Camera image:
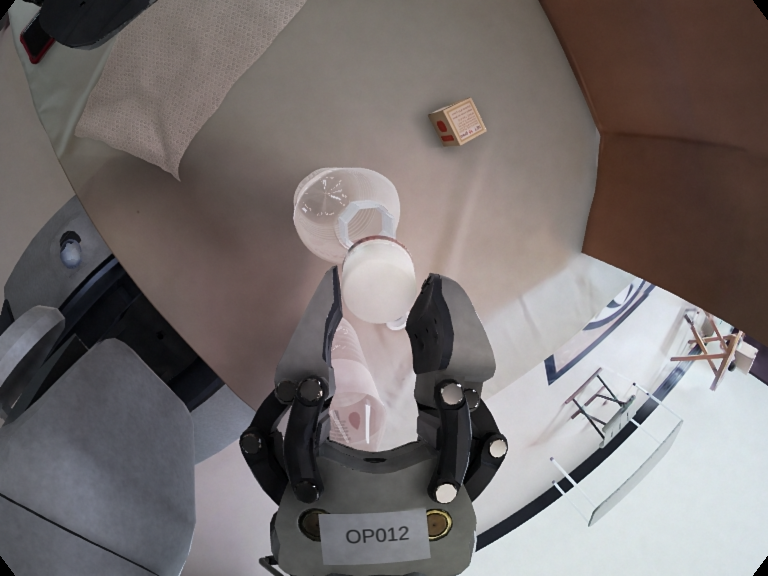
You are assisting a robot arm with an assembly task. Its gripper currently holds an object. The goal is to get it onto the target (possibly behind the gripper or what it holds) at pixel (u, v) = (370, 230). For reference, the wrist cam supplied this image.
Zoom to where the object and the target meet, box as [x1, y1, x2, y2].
[270, 160, 440, 330]
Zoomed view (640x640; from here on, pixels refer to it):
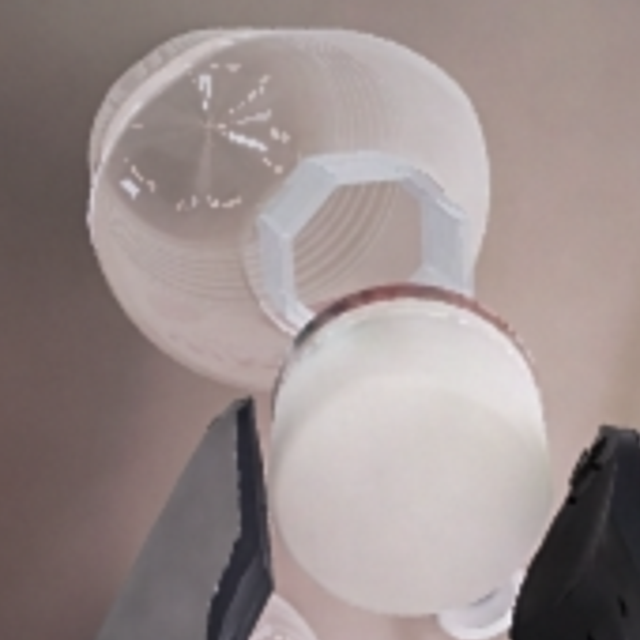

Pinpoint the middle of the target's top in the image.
[378, 265]

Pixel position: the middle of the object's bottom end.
[406, 410]

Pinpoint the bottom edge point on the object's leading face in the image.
[407, 524]

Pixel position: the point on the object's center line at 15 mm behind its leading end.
[408, 472]

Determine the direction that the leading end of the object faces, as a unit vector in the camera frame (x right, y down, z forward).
[-0.03, -0.51, 0.86]

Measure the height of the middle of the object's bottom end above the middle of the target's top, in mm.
10.3 mm

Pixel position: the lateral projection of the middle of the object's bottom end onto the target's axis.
[400, 282]

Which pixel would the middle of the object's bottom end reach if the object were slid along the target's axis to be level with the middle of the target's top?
[384, 385]

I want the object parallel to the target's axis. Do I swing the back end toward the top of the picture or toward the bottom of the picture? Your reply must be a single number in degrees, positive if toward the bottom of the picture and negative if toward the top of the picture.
-8

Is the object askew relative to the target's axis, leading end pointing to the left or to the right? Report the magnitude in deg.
right, 15 degrees

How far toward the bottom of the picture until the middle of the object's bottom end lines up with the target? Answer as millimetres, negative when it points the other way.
-15.6

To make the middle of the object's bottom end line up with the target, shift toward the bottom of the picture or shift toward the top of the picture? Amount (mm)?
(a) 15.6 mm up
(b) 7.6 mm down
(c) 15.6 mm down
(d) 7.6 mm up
a

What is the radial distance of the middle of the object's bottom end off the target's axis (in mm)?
15.6 mm
